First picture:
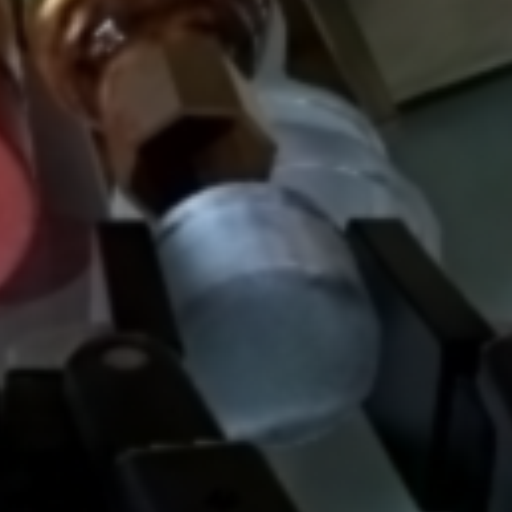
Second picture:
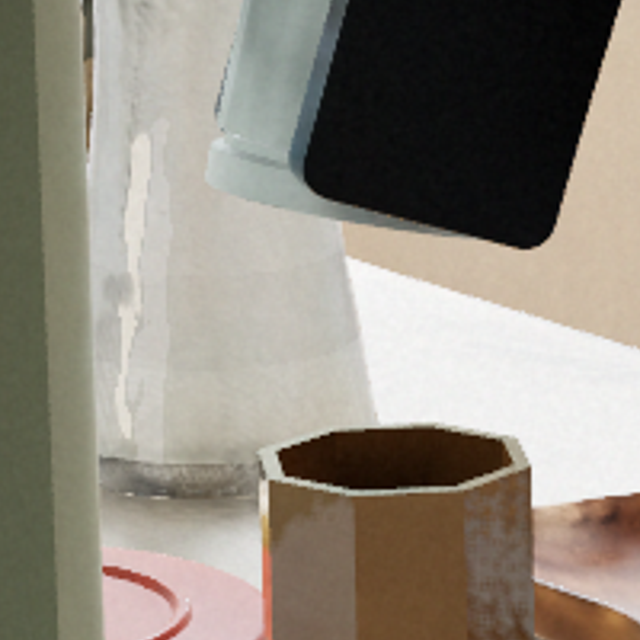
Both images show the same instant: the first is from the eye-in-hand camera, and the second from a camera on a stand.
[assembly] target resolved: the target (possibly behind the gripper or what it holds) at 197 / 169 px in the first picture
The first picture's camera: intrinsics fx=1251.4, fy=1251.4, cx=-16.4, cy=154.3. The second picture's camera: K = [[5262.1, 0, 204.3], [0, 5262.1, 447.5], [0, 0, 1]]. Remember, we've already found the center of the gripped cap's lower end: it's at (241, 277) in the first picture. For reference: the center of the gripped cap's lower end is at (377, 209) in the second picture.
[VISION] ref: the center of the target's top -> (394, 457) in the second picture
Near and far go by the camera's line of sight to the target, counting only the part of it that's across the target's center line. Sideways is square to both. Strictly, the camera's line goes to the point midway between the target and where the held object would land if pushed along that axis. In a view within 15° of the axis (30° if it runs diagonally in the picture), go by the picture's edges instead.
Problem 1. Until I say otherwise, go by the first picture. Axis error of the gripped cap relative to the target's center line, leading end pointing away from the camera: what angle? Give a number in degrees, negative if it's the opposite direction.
12

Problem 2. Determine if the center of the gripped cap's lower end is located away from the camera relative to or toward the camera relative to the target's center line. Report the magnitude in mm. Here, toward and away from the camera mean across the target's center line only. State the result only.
1.8 mm away

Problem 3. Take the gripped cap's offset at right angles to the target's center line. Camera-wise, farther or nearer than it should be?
Farther

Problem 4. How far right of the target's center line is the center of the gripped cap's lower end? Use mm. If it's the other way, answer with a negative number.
1.0
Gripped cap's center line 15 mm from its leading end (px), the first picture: (262, 340)
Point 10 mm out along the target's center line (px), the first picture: (212, 212)
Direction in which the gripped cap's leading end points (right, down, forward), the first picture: [0.01, -0.43, 0.90]
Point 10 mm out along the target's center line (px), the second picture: (392, 344)
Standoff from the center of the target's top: 22.3 mm
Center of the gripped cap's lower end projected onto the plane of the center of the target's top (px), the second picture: (383, 463)
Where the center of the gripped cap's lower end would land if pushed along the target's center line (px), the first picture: (207, 176)
